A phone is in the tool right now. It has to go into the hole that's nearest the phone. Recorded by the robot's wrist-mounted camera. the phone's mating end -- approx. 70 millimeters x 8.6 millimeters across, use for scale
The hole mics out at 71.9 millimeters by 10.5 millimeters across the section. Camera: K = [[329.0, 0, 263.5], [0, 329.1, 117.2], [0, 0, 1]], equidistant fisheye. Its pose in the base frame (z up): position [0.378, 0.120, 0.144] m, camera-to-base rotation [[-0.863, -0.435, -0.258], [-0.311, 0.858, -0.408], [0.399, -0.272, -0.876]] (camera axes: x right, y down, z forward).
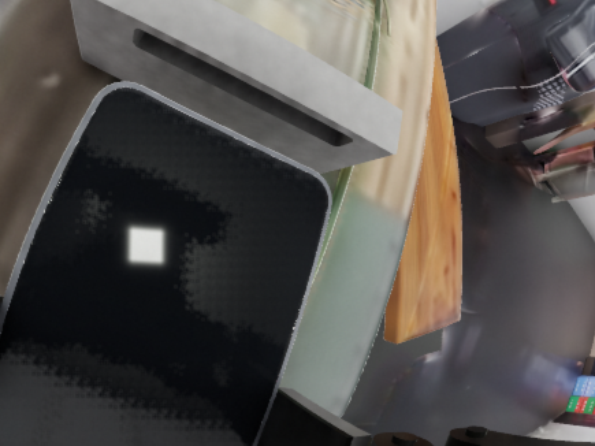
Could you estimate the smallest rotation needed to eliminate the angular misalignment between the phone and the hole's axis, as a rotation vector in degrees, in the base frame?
[-4, 0, 1]
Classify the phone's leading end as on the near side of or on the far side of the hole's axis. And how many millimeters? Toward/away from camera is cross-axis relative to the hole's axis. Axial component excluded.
0 mm
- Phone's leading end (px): [228, 133]
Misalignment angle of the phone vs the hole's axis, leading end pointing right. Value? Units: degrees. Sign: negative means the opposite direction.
0
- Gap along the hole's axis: 13 mm
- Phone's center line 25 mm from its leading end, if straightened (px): [194, 221]
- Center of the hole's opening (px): [246, 92]
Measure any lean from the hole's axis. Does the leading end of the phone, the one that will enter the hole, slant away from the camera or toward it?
away
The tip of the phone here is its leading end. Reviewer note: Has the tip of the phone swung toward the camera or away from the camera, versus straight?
The tip has swung 4° away from the camera.
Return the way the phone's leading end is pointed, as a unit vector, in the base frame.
[-0.01, -1.00, -0.07]
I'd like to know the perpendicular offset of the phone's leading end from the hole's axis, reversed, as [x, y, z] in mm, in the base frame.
[-0.2, 0.0, 0.1]
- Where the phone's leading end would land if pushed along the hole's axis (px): [245, 92]
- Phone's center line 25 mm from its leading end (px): [194, 220]
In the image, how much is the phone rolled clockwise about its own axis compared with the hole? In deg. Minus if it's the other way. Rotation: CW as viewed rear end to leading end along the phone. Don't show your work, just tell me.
0
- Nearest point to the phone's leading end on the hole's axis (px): [229, 133]
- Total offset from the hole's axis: 0 mm
